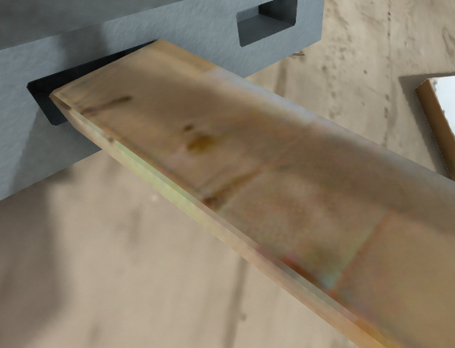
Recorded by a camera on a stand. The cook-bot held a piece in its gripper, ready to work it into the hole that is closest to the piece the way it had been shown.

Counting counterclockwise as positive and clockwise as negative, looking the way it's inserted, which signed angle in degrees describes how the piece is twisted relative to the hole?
6°
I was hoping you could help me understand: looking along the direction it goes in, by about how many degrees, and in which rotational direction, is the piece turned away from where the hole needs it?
6° counterclockwise
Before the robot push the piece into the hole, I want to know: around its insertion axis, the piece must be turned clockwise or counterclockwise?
Clockwise
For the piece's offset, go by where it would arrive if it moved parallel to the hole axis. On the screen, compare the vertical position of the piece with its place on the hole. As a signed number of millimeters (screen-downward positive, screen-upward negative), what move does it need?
+1.7 mm
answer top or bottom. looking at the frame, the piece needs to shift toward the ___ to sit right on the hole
bottom
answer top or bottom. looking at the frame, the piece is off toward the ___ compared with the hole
top
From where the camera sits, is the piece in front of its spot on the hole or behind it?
behind
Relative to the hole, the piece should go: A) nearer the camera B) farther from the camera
A
